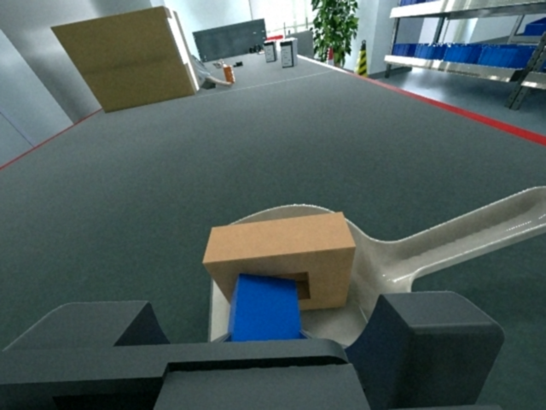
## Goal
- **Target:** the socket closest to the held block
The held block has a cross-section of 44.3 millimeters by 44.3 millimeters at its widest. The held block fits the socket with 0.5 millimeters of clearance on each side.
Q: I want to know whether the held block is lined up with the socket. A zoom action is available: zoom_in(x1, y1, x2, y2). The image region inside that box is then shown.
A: zoom_in(160, 200, 370, 410)
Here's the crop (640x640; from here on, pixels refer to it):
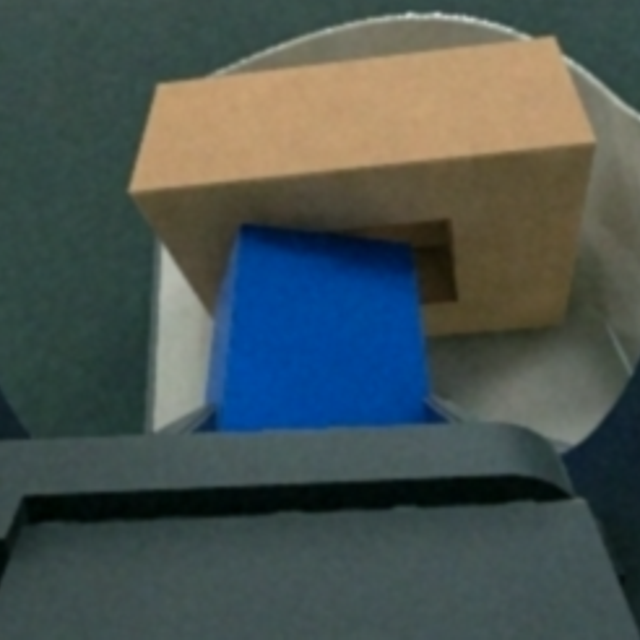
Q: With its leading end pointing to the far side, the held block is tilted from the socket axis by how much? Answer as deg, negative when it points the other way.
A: 0.3
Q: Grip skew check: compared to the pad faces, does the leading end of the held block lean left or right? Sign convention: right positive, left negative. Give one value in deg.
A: 0.5
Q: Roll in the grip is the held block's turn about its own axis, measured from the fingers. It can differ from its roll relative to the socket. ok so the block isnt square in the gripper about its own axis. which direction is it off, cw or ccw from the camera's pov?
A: cw
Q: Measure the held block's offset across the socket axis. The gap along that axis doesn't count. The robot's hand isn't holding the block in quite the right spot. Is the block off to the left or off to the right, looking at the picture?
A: It's off to the left.
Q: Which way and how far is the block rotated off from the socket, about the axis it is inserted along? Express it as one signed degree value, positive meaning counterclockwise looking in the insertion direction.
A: -23.9°
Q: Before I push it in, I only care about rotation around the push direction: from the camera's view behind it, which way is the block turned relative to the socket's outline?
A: Clockwise
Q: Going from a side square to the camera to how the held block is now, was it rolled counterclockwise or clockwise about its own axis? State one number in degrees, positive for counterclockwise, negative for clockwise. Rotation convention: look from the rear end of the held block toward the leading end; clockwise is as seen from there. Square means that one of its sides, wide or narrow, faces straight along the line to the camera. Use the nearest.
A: -13.1
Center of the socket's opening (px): (372, 271)
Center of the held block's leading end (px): (308, 275)
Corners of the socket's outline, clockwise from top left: (272, 236), (452, 218), (457, 301), (305, 314)
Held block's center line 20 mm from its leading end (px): (307, 353)
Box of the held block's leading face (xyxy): [215, 222, 412, 318]
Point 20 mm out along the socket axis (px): (376, 348)
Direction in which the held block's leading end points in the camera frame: [-0.03, -0.65, 0.76]
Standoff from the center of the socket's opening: 0.8 mm
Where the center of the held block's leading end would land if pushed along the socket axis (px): (308, 272)
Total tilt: 0.7 degrees
